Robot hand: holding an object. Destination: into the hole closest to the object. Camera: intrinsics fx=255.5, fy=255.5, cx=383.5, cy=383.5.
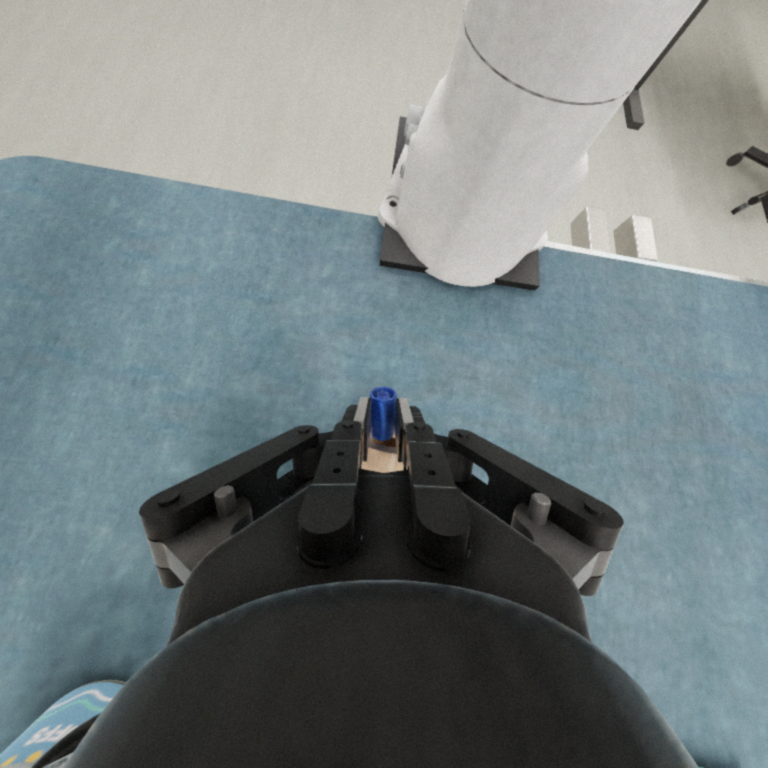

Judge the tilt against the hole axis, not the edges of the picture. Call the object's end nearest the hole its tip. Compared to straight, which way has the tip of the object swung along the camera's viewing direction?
Away from the camera
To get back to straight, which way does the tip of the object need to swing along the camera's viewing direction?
Toward the camera
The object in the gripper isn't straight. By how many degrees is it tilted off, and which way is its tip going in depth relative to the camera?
26°, tip away from the camera
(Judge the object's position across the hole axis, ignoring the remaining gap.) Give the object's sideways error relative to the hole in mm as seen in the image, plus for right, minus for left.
-5.3 mm
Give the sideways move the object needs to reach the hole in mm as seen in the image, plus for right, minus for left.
+5.3 mm
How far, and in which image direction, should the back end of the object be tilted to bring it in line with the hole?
6° to the right
